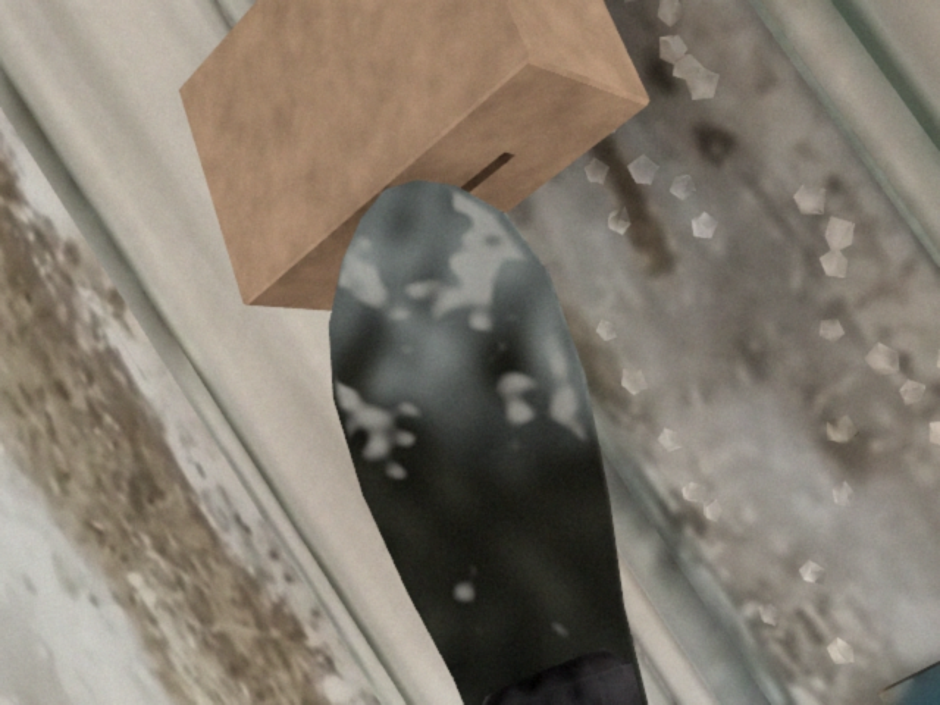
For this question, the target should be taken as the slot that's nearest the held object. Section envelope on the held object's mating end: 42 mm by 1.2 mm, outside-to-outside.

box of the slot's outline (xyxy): [347, 152, 516, 280]

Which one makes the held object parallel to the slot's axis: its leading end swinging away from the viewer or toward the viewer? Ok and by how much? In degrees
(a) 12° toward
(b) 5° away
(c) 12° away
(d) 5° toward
d
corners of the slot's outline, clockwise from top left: (347, 279), (504, 152), (516, 154), (359, 280)
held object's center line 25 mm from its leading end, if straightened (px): (436, 324)
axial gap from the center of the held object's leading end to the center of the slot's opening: 3.2 mm

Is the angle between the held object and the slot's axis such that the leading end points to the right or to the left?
right

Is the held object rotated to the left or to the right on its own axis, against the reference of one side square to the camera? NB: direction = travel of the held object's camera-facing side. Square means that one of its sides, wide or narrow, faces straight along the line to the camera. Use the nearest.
left
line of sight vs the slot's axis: 64°
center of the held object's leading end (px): (387, 189)

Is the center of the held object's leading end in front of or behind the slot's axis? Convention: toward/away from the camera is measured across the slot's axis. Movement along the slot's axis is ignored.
in front

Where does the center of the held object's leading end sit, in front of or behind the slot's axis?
in front
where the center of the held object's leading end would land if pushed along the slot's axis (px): (381, 173)

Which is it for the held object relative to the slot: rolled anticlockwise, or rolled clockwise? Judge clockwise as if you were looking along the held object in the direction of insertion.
clockwise

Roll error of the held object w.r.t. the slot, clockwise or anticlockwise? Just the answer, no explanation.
clockwise

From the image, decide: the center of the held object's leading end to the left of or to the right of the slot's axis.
left
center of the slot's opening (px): (426, 220)
